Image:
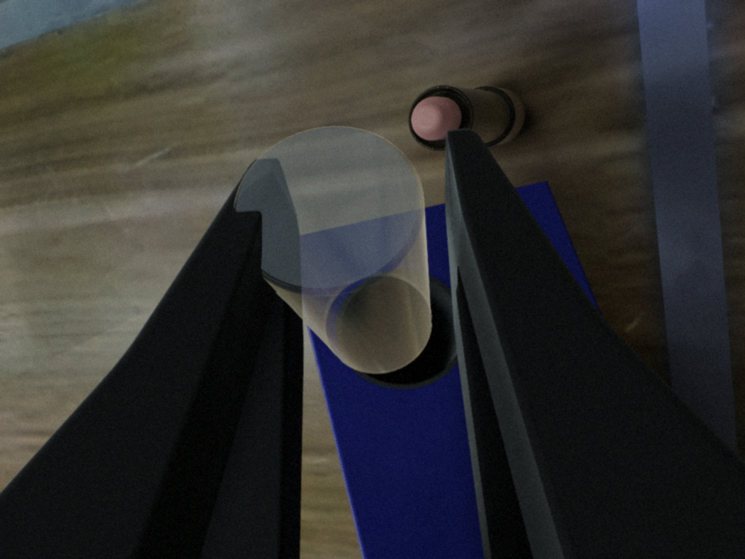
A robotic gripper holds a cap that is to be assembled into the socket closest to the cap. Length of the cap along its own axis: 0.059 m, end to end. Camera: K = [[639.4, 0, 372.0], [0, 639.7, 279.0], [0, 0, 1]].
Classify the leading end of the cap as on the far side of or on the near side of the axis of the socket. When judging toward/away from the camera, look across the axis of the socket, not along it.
Near side

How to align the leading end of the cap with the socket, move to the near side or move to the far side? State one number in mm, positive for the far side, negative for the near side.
3.1

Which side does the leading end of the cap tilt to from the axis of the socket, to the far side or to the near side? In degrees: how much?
Far side, 7°

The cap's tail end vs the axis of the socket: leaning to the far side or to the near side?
Near side

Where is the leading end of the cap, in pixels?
[378, 323]

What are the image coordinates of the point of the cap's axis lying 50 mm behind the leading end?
[345, 233]

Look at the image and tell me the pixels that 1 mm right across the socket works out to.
4.9

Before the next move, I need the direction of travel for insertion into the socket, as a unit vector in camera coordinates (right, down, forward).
[-0.04, 0.36, 0.93]

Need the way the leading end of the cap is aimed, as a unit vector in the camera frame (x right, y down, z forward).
[0.09, 0.27, 0.96]

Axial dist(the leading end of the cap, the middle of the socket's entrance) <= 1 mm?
No

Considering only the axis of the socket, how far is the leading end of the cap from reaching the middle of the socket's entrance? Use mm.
9.3 mm

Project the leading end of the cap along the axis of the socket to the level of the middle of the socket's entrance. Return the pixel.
[376, 337]

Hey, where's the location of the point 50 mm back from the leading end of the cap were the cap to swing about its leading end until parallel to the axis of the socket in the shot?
[397, 196]
